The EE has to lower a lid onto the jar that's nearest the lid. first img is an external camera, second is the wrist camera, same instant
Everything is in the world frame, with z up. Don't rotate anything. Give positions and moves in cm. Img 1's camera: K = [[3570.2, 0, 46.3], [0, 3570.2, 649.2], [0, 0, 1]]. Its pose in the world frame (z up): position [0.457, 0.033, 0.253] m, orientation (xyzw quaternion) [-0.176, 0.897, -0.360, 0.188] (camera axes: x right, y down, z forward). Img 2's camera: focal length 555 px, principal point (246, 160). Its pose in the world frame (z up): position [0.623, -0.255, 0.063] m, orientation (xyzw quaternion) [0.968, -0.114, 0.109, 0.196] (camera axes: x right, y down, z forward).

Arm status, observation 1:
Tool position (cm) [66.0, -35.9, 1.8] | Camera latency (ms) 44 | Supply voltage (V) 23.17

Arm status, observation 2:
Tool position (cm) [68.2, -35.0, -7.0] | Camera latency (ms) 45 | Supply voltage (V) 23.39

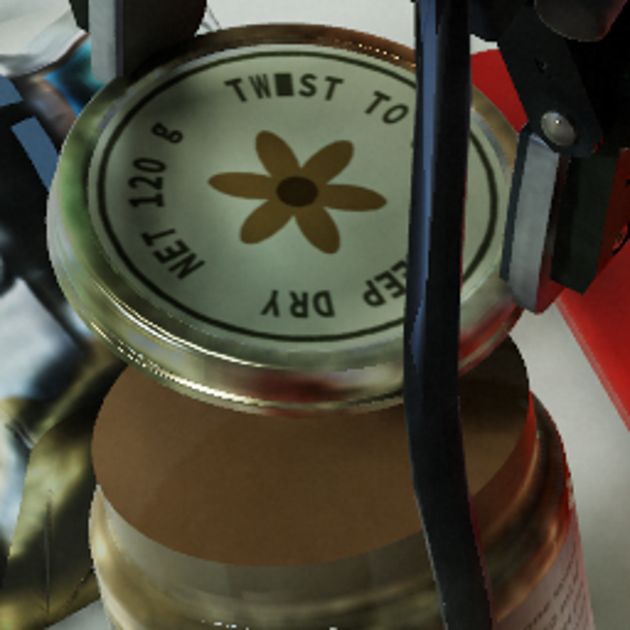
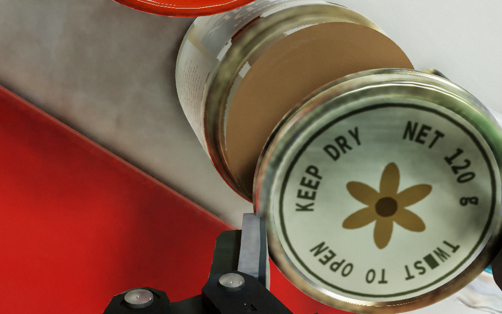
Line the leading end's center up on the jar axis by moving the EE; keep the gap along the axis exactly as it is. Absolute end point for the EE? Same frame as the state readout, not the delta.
[67.8, -33.7, -7.0]
